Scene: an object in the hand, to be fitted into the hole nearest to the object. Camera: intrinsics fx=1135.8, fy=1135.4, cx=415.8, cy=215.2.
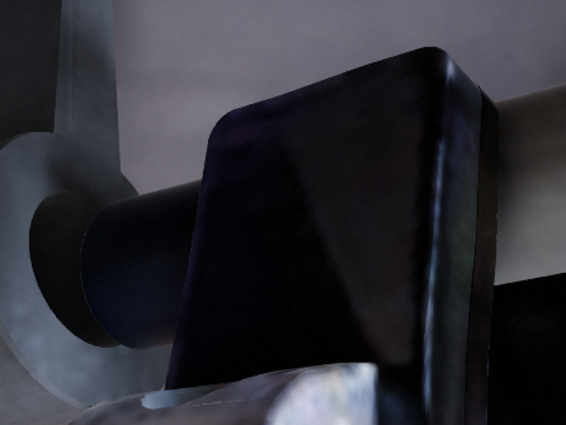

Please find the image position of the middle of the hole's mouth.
(89, 268)
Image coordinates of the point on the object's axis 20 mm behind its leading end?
(311, 235)
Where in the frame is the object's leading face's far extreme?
(176, 257)
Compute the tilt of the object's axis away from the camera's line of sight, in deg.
50
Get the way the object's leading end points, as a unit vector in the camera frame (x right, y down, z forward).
[-0.88, 0.20, 0.44]
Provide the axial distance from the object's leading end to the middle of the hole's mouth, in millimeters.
2
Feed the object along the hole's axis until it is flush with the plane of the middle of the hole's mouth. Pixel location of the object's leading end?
(116, 282)
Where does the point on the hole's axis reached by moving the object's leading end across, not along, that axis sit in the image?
(105, 261)
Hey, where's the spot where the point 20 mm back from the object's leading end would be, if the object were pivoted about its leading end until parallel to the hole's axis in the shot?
(312, 202)
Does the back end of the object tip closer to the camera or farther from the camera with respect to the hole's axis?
Closer
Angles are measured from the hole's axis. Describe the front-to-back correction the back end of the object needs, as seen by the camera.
Leaning away from the camera
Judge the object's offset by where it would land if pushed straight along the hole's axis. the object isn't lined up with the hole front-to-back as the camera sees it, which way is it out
back, away from the camera
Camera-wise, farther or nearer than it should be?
Farther
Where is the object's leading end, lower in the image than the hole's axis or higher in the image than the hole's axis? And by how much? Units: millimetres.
2 mm lower
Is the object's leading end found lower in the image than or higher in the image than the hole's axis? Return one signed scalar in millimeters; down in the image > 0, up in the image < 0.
2
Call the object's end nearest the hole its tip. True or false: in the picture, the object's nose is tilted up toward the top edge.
True
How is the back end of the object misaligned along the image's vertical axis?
Tilted down
